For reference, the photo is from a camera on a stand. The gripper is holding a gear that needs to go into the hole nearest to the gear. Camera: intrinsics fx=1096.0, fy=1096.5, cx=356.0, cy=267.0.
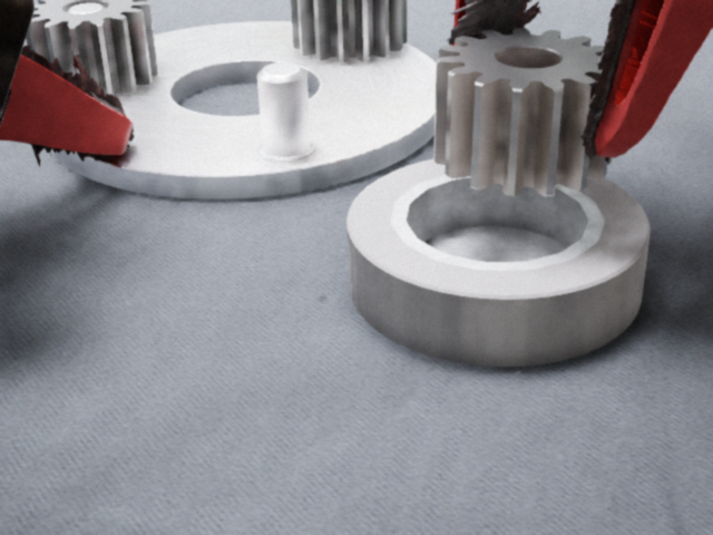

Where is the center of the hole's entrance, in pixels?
(496, 216)
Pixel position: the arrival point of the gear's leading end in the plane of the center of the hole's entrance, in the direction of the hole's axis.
(518, 207)
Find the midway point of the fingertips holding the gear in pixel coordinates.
(528, 127)
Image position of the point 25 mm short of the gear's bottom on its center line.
(528, 59)
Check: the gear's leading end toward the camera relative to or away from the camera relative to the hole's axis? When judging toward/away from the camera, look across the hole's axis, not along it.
Away
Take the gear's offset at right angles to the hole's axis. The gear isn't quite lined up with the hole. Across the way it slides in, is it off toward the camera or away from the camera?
away
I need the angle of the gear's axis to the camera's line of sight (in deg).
66 deg
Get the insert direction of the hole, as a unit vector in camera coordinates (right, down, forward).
[0.03, 0.86, 0.52]
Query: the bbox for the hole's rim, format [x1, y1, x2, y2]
[406, 176, 588, 261]
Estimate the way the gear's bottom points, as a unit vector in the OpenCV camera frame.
[0.01, 0.86, 0.51]
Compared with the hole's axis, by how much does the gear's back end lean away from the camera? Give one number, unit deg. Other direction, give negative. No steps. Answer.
1
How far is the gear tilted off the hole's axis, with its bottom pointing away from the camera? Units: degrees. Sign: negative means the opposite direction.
-1
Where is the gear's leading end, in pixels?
(521, 158)
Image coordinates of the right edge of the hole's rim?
(588, 220)
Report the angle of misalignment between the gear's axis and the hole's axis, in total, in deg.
1 deg
